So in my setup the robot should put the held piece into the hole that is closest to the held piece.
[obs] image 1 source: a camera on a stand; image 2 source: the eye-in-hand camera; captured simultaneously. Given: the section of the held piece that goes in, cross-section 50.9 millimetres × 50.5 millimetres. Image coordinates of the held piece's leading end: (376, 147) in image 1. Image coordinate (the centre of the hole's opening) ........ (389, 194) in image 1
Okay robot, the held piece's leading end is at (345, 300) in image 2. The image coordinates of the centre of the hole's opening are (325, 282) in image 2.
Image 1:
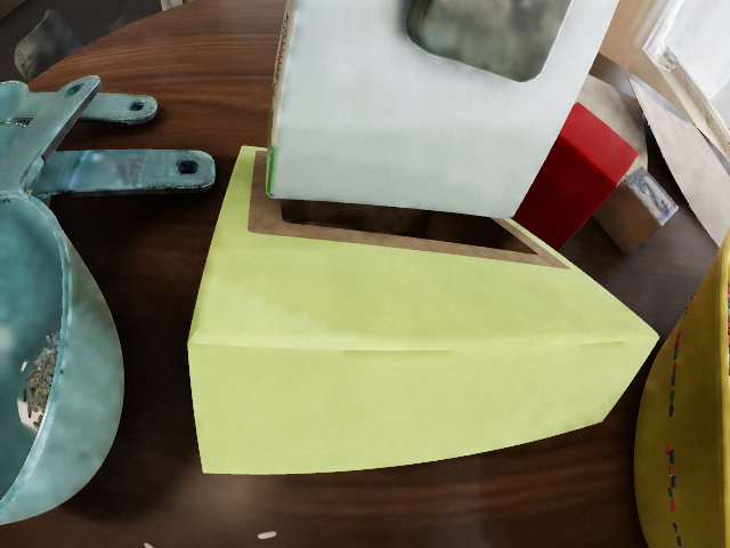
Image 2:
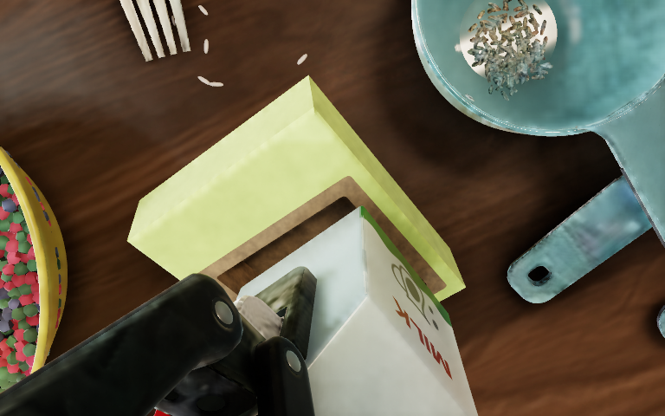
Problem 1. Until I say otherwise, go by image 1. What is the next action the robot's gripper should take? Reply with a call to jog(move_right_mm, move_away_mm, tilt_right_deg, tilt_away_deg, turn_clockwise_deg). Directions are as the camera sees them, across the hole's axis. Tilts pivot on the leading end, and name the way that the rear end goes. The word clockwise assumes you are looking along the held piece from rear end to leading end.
jog(5.7, -0.9, -2, 17, 1)
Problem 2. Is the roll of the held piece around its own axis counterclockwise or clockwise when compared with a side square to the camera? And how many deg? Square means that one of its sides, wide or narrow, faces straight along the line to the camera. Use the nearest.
Counterclockwise, 19°
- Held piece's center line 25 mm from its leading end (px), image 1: (404, 46)
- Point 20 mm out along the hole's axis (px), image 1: (409, 113)
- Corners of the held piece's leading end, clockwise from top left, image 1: (269, 99), (436, 122), (512, 221), (264, 200)
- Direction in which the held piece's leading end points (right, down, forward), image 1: [-0.23, 0.70, 0.68]
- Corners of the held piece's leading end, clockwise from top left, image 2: (239, 287), (362, 202), (449, 314), (330, 385)
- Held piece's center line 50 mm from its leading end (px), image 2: (344, 405)
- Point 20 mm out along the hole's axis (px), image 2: (331, 326)
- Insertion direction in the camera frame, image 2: [-0.10, -0.60, 0.80]
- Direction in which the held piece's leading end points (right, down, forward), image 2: [0.02, -0.37, 0.93]
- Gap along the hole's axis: 10.2 mm
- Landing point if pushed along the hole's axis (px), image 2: (341, 279)
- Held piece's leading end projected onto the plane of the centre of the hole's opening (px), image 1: (366, 188)
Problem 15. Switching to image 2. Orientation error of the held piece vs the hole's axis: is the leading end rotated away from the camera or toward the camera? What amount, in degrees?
Away, 16°
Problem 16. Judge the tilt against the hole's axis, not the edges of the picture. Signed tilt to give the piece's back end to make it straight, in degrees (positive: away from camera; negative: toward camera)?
+16°
